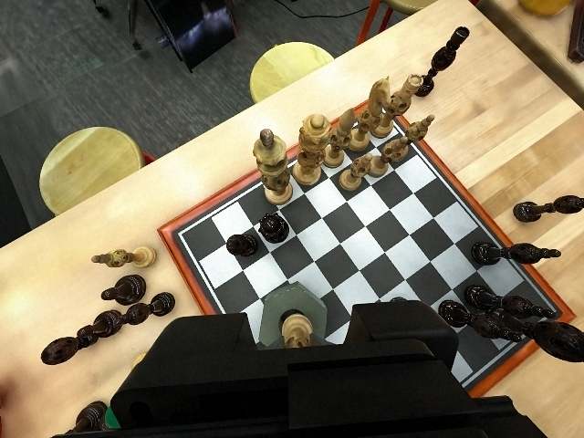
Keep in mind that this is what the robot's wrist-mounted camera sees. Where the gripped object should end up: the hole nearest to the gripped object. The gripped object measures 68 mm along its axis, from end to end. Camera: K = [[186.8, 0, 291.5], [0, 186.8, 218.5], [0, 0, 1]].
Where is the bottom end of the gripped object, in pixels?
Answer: (297, 329)
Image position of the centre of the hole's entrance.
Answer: (293, 324)
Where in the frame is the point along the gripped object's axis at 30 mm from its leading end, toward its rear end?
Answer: (297, 345)
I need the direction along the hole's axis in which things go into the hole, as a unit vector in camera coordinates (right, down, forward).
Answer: [0.01, 0.17, 0.99]
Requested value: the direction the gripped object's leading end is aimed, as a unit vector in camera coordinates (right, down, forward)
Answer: [0.02, 0.18, 0.98]
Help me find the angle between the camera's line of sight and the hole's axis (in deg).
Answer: 19.7°
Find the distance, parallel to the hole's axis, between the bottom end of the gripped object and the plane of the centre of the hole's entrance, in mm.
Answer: Unclear at this size: probably 0 to 23 mm. A closer look would settle it.
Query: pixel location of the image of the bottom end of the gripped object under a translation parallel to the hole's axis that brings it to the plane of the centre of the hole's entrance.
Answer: (297, 323)
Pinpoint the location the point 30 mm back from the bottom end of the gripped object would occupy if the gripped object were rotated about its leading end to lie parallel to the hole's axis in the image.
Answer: (298, 345)
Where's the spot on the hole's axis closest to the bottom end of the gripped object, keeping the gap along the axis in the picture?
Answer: (293, 331)
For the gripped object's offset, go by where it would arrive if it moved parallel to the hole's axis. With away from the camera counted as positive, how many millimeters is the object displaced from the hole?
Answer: -1.5 mm
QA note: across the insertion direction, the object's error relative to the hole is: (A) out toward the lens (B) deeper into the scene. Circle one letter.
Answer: A
